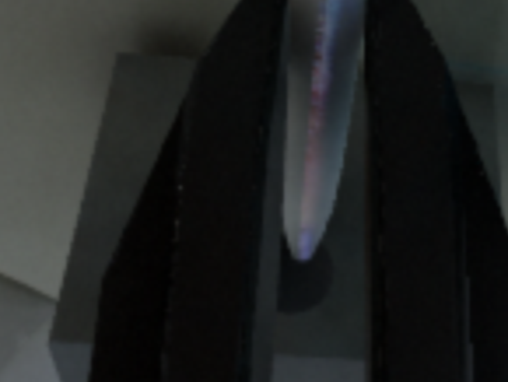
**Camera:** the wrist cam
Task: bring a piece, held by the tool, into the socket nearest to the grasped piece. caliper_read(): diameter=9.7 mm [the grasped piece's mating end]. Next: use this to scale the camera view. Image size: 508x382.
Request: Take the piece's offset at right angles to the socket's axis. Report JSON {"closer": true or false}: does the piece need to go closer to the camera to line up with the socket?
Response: {"closer": true}
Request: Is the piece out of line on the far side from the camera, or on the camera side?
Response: On the far side from the camera, 3 mm.
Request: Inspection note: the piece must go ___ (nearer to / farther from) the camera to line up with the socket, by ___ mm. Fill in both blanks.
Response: Nearer to, 3 mm
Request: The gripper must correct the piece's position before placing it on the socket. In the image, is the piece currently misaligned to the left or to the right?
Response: To the right
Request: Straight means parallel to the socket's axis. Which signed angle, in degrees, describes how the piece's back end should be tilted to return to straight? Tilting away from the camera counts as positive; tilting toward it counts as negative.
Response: -3.4°
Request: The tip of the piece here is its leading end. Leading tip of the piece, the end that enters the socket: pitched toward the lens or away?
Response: Toward the lens
